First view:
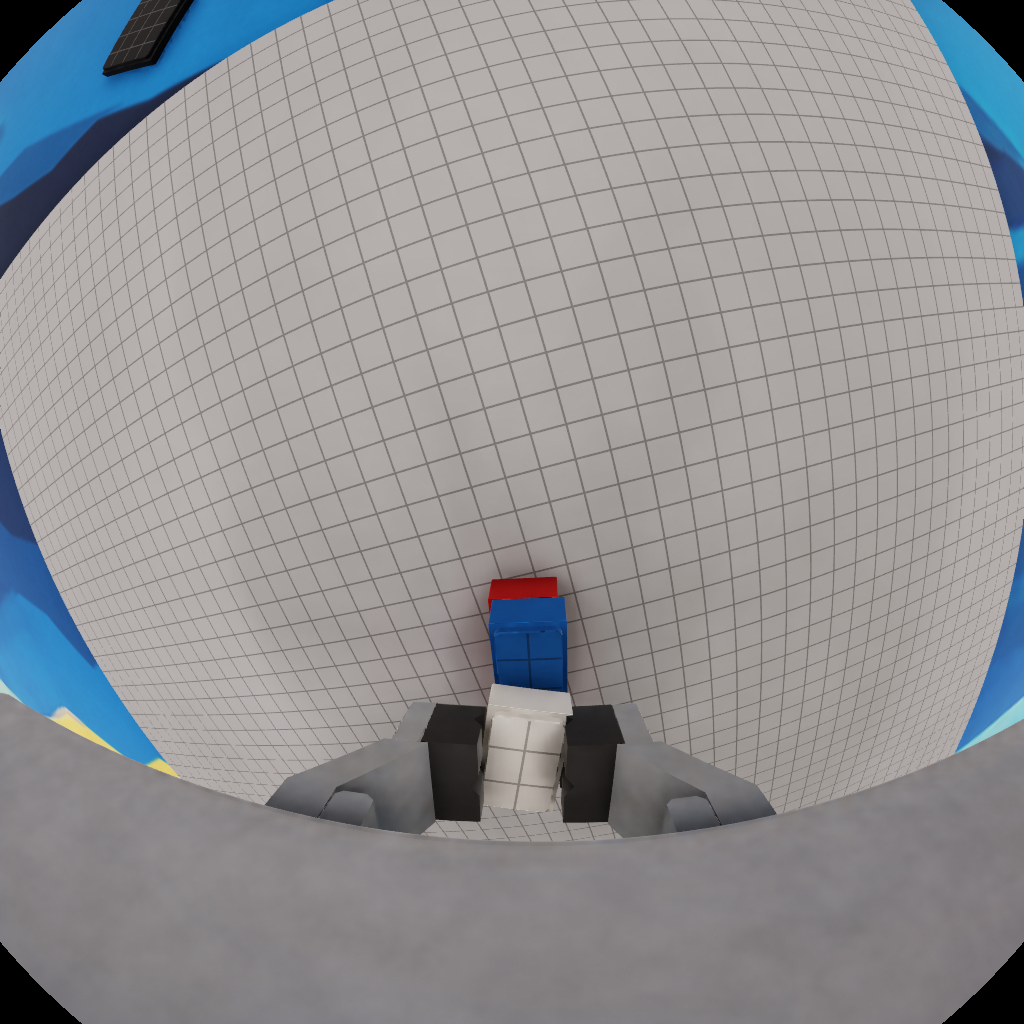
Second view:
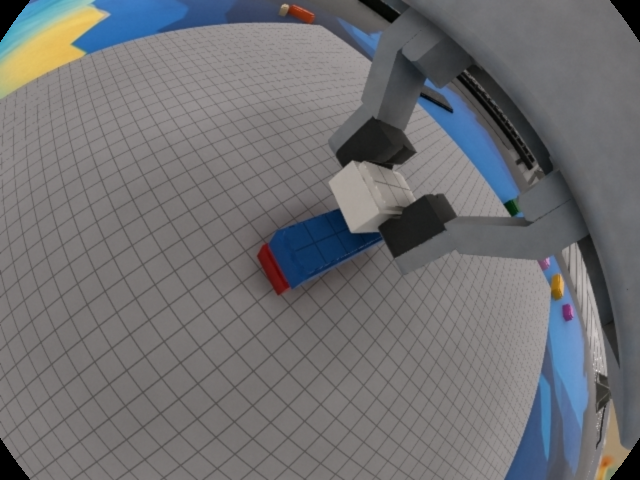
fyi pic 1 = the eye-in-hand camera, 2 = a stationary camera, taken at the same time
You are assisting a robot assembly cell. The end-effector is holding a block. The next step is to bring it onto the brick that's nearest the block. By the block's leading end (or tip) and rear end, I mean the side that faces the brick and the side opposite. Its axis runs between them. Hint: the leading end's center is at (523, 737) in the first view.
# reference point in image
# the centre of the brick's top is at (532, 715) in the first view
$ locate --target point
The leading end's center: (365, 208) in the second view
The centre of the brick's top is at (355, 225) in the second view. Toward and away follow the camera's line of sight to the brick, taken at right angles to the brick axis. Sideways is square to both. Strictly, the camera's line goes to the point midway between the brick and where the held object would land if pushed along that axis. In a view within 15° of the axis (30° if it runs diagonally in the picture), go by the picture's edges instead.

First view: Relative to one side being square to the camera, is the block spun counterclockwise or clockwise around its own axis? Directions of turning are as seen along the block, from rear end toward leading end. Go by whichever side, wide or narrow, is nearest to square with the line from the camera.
clockwise
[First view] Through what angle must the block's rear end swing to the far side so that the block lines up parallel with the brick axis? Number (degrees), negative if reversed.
16
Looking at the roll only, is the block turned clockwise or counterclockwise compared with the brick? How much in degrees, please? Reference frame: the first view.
clockwise, 11°
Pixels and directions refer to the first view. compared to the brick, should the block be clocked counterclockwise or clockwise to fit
counterclockwise
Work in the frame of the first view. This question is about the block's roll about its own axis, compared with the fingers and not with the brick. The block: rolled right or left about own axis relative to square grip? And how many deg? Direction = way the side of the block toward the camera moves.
right, 8°
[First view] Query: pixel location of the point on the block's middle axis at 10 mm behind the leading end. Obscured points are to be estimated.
(521, 763)
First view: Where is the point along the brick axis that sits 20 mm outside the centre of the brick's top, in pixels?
(530, 785)
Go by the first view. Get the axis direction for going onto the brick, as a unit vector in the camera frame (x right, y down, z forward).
[0.05, -0.33, 0.94]
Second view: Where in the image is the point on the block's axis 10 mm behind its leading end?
(390, 189)
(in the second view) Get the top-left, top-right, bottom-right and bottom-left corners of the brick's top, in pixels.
(282, 229), (387, 191), (407, 223), (307, 274)
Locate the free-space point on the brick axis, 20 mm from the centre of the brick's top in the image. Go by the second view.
(393, 190)
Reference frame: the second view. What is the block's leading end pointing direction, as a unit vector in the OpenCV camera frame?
[-0.62, 0.46, 0.64]
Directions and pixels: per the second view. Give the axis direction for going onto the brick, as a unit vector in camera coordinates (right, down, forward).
[-0.40, 0.40, 0.82]
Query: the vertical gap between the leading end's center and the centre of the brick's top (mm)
7.4 mm
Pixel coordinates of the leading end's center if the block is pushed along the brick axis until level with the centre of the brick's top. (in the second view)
(352, 220)
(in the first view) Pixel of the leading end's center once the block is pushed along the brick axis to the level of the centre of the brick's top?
(524, 714)
